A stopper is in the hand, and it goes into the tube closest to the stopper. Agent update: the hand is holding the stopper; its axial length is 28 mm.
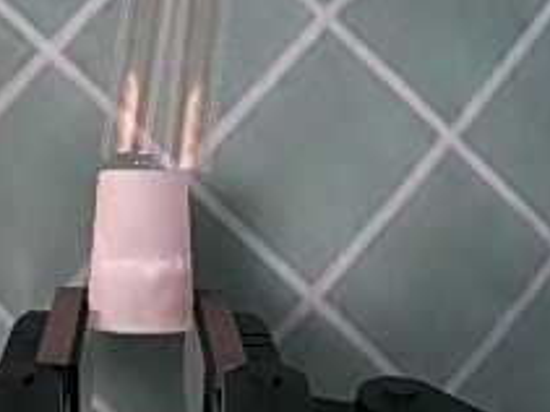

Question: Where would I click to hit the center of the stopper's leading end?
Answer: [142, 171]
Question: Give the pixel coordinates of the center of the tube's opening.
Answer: [154, 163]
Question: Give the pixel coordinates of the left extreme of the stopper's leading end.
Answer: [98, 171]
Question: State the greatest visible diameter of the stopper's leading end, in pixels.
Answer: 88
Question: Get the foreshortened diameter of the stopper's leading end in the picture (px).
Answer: 5
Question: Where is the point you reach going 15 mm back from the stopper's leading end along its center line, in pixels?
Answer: [141, 255]
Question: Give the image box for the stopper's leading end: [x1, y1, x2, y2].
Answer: [98, 169, 187, 174]
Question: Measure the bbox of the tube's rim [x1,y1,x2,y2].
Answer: [105, 155, 204, 170]
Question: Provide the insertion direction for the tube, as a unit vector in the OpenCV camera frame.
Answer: [0.14, -0.98, 0.10]
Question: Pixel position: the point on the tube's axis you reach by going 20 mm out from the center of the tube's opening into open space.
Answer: [139, 273]
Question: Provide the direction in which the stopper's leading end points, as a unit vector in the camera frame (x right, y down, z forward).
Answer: [0.02, -1.00, 0.09]
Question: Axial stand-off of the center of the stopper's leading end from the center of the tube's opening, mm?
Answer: 2 mm
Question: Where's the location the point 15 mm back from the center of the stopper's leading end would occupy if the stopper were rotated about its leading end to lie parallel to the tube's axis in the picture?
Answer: [131, 254]
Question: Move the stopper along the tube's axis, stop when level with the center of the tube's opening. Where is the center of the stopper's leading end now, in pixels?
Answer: [144, 161]
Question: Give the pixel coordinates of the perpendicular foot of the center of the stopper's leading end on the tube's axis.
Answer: [153, 173]
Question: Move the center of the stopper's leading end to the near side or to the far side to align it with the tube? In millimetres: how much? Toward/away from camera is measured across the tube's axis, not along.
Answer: Can't tell exactly from this view: somewhere between 11 mm to the near side and 12 mm to the far side. A closer look or another angle would help.
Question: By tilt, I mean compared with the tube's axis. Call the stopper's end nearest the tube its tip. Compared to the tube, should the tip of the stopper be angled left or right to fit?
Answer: Right.
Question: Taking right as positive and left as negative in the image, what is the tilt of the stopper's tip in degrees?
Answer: -7.0°
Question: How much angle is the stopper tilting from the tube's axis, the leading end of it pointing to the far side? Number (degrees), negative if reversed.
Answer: -1.3
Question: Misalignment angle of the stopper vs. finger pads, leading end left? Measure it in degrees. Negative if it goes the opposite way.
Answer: -0.5
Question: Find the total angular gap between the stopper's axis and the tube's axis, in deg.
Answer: 7.1
